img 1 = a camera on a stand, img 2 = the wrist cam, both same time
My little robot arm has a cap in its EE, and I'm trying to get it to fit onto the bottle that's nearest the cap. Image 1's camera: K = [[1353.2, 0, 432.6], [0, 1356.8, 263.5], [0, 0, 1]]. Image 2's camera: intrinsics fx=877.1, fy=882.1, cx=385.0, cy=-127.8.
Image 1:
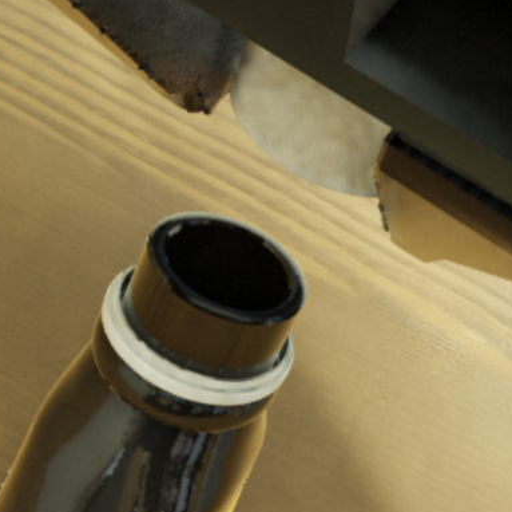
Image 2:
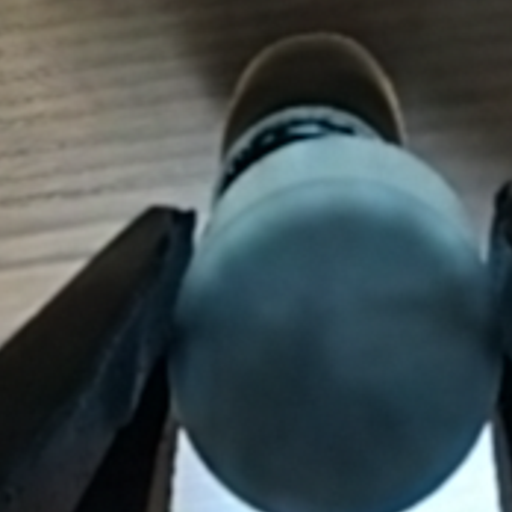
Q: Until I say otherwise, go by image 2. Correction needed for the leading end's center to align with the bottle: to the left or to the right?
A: Left

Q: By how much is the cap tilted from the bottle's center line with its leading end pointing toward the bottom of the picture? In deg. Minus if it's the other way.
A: -7

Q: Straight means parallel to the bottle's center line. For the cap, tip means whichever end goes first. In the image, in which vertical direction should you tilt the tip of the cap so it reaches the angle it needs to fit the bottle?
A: Down
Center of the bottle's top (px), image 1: [229, 263]
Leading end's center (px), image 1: [337, 120]
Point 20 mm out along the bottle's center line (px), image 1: [279, 155]
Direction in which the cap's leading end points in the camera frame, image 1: [-0.38, 0.68, 0.62]
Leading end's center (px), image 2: [338, 285]
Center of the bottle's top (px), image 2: [303, 227]
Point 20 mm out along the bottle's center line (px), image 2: [293, 260]
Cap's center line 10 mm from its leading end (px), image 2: [337, 327]
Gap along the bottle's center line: 29.6 mm
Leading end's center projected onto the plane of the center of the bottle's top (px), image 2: [343, 229]
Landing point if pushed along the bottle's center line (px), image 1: [258, 284]
